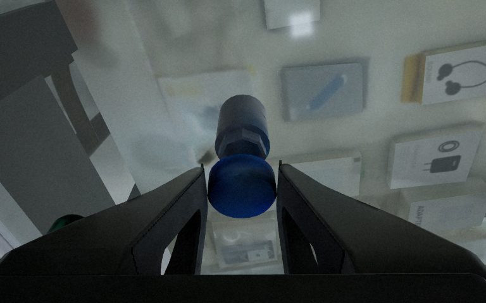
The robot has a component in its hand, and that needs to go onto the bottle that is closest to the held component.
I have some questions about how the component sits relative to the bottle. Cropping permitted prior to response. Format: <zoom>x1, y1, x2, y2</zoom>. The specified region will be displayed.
<zoom>190, 110, 310, 230</zoom>
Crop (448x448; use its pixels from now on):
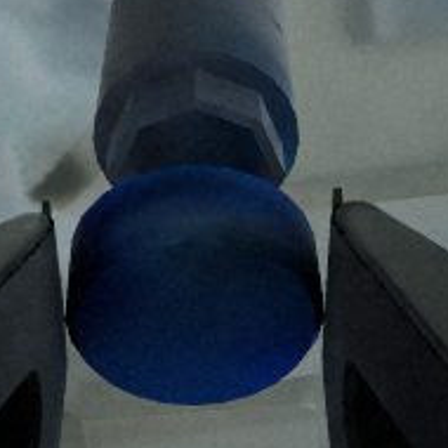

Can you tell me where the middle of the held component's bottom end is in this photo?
[193, 258]

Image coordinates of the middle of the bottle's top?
[195, 175]

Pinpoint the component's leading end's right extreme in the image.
[316, 257]

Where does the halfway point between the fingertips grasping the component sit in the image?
[191, 261]

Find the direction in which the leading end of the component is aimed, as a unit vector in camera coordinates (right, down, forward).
[-0.02, -0.64, 0.77]

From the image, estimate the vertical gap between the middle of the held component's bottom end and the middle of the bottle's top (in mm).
15.4

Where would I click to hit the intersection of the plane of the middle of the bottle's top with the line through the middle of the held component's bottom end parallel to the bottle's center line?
[194, 175]

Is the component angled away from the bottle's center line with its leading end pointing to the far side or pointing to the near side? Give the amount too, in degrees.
6 degrees to the near side

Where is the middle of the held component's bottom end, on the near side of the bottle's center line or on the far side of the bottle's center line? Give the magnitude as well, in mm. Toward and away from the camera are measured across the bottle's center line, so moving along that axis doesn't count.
0.1 mm to the far side
